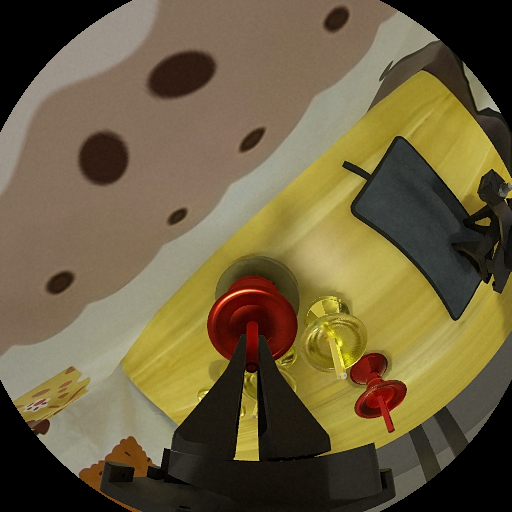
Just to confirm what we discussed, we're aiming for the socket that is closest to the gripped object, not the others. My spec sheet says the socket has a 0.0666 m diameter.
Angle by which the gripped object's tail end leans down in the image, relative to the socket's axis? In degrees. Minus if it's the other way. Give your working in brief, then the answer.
Leading end at [252, 302]
50 mm back along its center line: [252, 318]
If it were straight, that would be at [239, 318]
The difference has a component of 1.2 px up in the image
At about 0.98 px/mm, that's 1.2 / 0.98 = 1.2 mm
Its tail end leans asin(1.2 / 50) = 1° that way, so its leading end points down in the image
Final answer: -1
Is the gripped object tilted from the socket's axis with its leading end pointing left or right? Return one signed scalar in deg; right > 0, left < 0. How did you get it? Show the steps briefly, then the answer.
Leading end at [252, 302]
50 mm back along its center line: [252, 318]
If it were straight, that would be at [239, 318]
The difference has a component of 12.8 px right
At about 1.05 px/mm, that's 12.8 / 1.05 = 12.2 mm
Its tail end leans asin(12.2 / 50) = 14° that way, so its leading end points left
Final answer: -14
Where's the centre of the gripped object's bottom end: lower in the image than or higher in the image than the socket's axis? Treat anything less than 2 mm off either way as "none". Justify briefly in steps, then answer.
Leading end at [252, 302], socket at [255, 302]
Gap along the axis ≈ 12.5 mm
Pushed straight in, it lands at [255, 299]
Its miss has a component of 2.8 px up in the image
Scale that way ≈ 0.77 px/mm
Offset = 2.8 / 0.77 = 3.6 mm
Final answer: Higher
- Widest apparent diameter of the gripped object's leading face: 55 px
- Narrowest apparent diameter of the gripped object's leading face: 52 px
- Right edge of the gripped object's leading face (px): [280, 302]
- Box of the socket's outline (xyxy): [229, 275, 282, 326]
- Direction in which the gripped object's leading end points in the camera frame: [-0.01, -0.06, 1.00]
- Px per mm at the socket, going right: 0.8
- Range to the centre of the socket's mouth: 24.2 cm
